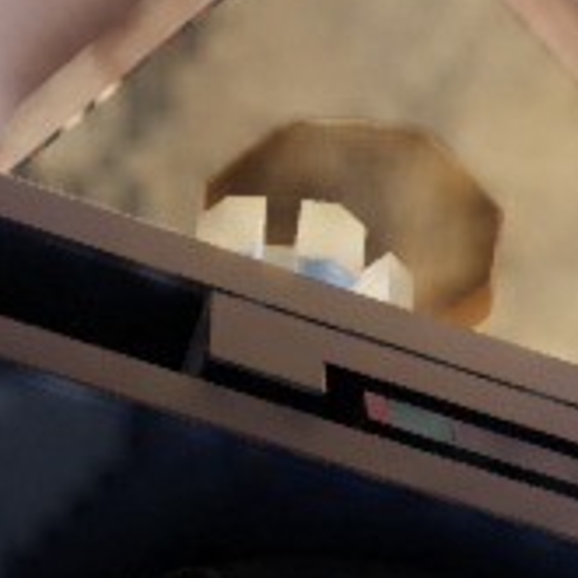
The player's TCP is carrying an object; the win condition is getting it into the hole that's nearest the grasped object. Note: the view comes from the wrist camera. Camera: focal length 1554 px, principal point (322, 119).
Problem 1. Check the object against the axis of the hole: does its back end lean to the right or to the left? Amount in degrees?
0 degrees
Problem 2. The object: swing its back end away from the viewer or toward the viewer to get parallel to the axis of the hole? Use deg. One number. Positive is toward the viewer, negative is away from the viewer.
0
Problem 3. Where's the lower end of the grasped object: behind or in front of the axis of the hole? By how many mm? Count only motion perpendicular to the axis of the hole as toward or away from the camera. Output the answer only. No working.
behind, 8 mm
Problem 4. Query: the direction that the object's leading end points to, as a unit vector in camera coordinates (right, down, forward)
[0.07, -0.48, 0.88]
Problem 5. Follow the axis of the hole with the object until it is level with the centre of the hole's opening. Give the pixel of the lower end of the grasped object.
(281, 298)
